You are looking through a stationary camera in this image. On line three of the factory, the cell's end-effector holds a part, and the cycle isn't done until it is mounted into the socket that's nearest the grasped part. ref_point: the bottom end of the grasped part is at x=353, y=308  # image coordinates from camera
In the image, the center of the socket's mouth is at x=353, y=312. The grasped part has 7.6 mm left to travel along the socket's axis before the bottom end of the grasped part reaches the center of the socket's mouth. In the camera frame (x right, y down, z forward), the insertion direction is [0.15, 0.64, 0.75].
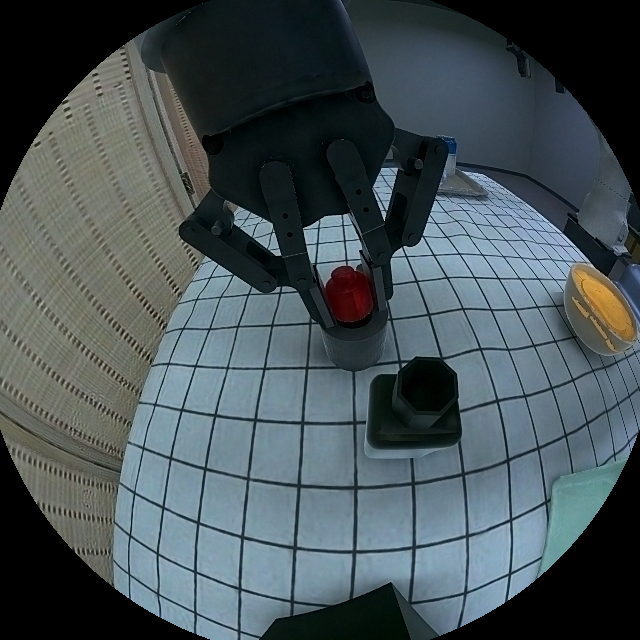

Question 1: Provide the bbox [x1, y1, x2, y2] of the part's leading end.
[333, 295, 373, 322]
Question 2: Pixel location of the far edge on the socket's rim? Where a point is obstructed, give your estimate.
x=352, y=298
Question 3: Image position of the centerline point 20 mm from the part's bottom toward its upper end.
x=345, y=284
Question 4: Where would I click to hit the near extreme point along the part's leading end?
x=353, y=322
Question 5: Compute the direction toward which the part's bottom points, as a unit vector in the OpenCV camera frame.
[0.31, 0.72, 0.62]
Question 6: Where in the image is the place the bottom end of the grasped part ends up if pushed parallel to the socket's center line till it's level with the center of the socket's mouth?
x=353, y=315
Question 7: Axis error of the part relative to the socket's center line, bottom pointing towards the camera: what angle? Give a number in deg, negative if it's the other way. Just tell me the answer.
+8.4
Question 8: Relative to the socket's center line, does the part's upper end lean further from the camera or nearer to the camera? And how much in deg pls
Further, 8.4 degrees
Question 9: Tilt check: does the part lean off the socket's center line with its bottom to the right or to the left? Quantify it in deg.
Right, 9.9 degrees
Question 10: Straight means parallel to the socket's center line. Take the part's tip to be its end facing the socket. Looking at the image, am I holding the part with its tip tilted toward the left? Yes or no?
No
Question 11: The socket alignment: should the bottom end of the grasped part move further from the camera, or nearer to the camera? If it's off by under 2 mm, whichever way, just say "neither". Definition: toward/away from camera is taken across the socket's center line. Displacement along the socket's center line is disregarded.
Further
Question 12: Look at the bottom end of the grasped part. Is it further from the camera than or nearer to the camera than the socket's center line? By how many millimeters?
Nearer, 2.7 mm
